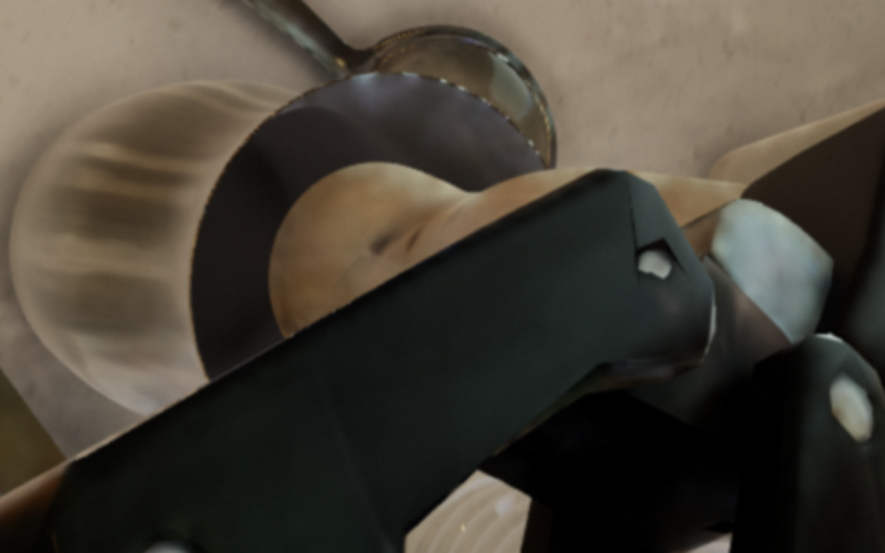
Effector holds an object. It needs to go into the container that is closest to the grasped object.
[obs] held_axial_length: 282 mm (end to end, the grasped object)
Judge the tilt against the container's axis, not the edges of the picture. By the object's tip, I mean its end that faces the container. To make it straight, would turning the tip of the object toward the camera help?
Yes
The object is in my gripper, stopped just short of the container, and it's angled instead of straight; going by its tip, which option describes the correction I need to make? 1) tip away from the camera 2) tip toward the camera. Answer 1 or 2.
2
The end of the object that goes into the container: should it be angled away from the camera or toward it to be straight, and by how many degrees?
Toward the camera, 6°
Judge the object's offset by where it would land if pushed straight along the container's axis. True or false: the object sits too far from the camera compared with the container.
False
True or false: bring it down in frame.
True
